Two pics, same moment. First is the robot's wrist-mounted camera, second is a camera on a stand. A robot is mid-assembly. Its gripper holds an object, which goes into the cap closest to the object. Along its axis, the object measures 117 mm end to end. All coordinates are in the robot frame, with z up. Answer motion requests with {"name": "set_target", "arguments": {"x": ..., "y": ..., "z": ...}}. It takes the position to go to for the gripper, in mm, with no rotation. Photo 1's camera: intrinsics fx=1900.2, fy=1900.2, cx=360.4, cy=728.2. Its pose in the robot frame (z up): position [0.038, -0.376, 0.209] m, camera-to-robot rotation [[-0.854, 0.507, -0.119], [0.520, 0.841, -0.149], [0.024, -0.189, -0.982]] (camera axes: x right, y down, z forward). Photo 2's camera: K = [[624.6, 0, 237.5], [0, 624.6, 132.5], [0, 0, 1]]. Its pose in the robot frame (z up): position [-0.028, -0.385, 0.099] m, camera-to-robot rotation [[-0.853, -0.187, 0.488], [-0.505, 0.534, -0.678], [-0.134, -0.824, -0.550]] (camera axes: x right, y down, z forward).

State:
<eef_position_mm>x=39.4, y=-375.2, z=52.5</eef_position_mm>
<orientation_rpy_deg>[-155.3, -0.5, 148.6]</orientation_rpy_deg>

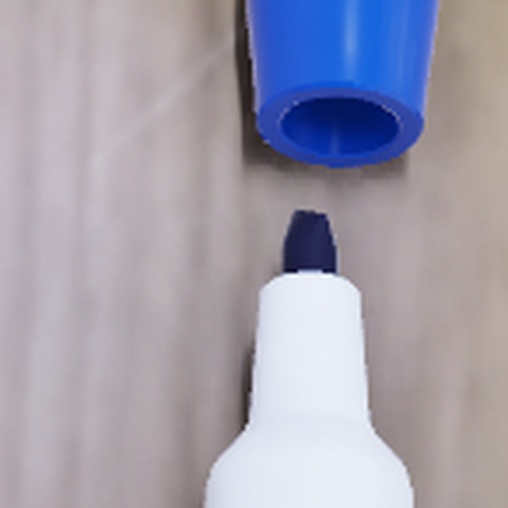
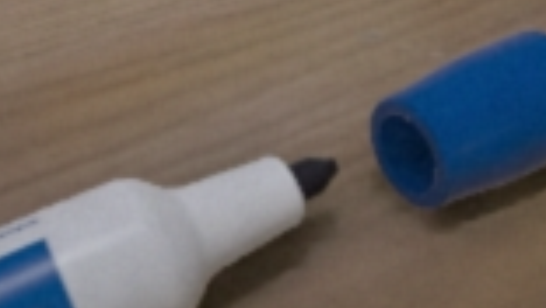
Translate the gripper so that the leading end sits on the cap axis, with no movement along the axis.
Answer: {"name": "set_target", "arguments": {"x": 36.9, "y": -373.6, "z": 52.3}}

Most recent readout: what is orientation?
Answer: [-155.3, -0.5, 148.6]
